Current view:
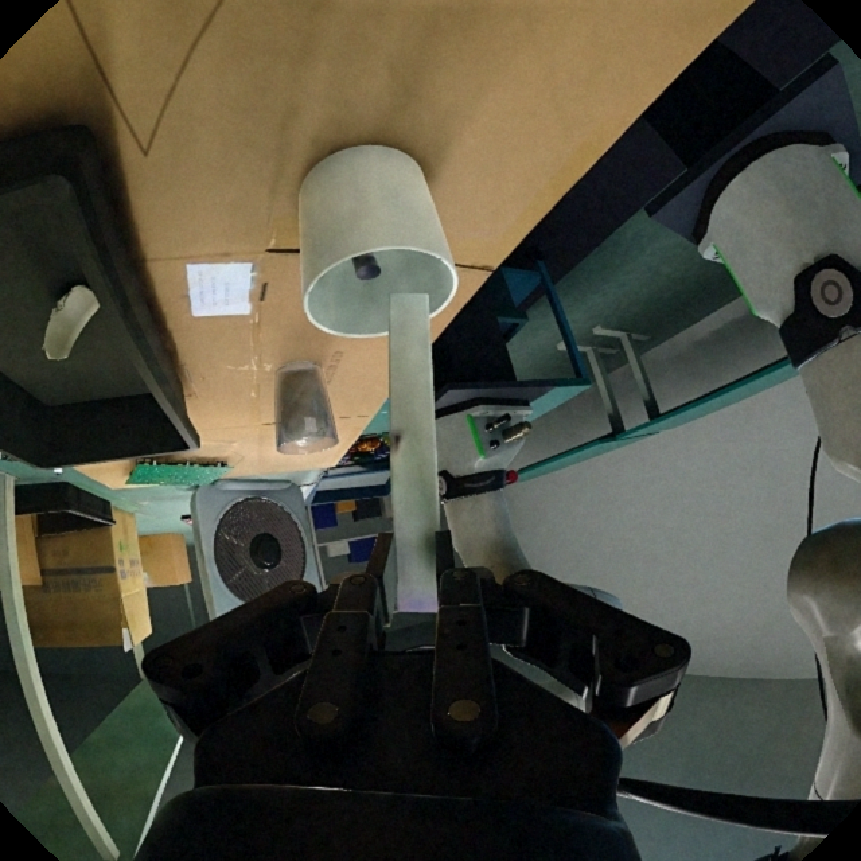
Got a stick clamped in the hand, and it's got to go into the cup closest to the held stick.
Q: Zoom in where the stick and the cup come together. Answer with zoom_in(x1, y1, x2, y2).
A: zoom_in(250, 150, 590, 490)
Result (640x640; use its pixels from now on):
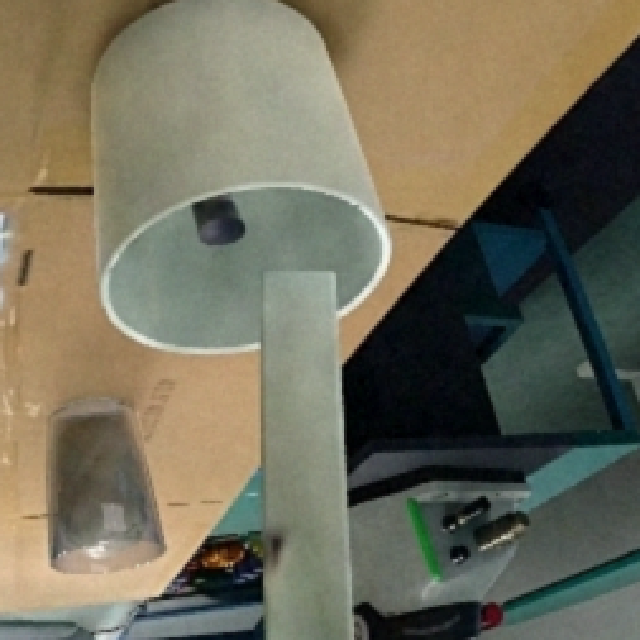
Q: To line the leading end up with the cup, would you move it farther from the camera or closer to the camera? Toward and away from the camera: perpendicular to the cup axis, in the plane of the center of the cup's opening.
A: farther
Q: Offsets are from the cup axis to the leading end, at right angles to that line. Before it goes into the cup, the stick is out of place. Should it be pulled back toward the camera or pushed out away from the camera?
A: Pushed out
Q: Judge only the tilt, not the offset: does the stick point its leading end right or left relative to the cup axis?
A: right
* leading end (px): (297, 273)
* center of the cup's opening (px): (247, 282)
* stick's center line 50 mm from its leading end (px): (300, 445)
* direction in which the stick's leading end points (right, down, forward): [-0.04, -0.97, 0.24]
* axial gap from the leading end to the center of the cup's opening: 5.1 mm
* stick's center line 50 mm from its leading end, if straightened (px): (336, 441)
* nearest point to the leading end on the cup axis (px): (250, 296)
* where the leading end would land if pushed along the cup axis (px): (294, 258)
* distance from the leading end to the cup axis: 15.3 mm
